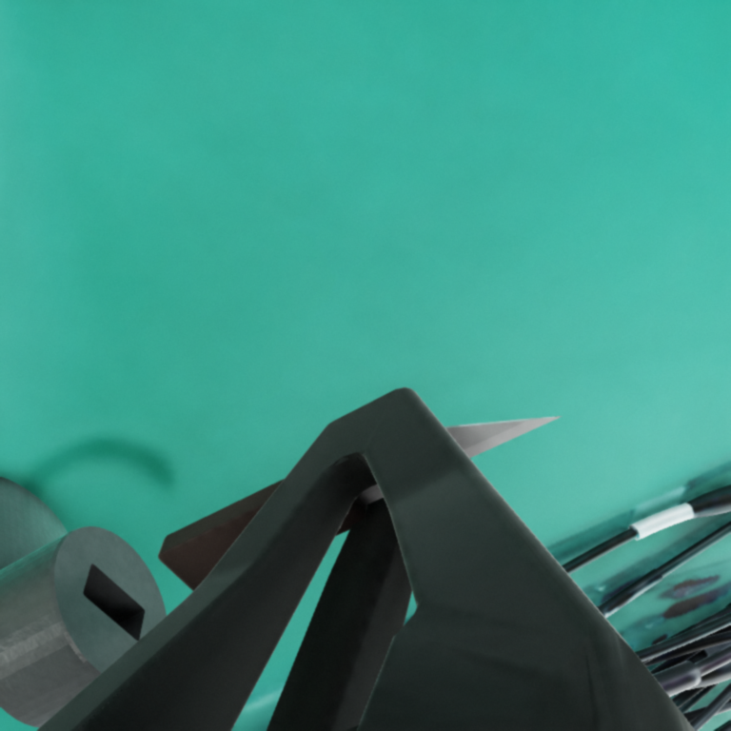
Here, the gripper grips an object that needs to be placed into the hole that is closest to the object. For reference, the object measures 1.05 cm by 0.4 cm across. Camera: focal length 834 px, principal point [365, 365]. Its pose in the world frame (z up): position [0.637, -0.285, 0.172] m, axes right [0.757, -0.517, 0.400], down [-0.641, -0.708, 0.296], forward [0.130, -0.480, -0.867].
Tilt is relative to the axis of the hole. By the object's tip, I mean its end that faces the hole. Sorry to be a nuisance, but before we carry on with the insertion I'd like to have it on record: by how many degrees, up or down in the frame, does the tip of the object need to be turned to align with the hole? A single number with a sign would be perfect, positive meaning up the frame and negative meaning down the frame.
-2°
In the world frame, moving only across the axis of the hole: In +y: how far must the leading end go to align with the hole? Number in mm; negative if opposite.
-0.3
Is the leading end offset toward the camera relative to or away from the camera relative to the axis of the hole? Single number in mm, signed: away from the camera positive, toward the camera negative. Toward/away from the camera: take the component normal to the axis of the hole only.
-0.3
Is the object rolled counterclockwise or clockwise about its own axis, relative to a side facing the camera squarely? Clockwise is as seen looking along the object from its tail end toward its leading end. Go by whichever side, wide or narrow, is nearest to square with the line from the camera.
Counterclockwise
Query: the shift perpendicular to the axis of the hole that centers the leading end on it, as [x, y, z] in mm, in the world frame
[0.1, -0.3, -0.2]
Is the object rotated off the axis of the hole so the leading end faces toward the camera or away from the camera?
Away
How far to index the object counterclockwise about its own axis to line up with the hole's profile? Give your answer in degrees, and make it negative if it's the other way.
2
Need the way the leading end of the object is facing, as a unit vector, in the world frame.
[-0.86, -0.05, -0.51]
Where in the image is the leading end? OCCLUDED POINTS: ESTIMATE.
[178, 568]
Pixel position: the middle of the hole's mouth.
[115, 602]
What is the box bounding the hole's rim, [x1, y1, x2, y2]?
[82, 562, 145, 642]
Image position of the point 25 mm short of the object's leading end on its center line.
[306, 509]
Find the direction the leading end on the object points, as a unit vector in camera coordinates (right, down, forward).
[-0.83, 0.43, 0.36]
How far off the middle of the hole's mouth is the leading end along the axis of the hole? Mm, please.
12.7 mm
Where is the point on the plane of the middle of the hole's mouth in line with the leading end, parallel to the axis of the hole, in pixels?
[114, 602]
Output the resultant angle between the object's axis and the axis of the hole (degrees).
9
